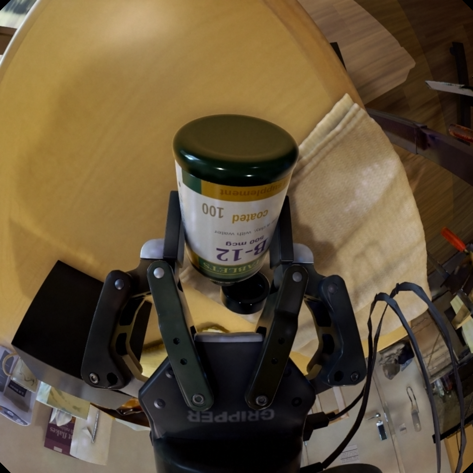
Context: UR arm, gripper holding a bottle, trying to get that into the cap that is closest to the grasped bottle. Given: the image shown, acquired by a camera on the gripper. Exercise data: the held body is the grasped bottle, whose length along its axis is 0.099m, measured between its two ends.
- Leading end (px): (225, 266)
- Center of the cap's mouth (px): (245, 284)
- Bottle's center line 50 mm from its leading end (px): (229, 218)
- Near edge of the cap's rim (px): (244, 299)
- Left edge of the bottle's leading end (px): (203, 264)
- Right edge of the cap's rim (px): (265, 286)
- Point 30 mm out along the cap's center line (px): (250, 255)
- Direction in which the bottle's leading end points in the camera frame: [-0.08, 0.63, 0.77]
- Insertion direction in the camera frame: [-0.07, 0.81, 0.59]
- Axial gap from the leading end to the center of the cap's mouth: 21.0 mm
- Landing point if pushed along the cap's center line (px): (224, 286)
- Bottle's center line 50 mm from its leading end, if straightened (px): (228, 204)
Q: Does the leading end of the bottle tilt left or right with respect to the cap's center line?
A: Left
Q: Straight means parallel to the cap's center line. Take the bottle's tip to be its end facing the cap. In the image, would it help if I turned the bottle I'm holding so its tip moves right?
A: Yes
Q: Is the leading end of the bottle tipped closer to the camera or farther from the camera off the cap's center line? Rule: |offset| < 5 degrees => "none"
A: Farther
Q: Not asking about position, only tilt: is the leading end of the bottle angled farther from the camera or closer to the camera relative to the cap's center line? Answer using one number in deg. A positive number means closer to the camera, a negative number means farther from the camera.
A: -15
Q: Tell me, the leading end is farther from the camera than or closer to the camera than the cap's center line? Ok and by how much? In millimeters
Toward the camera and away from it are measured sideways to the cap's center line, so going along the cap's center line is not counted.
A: Closer, 4.6 mm
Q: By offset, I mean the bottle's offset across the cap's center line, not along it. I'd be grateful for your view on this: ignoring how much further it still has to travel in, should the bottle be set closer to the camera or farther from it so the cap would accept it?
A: farther
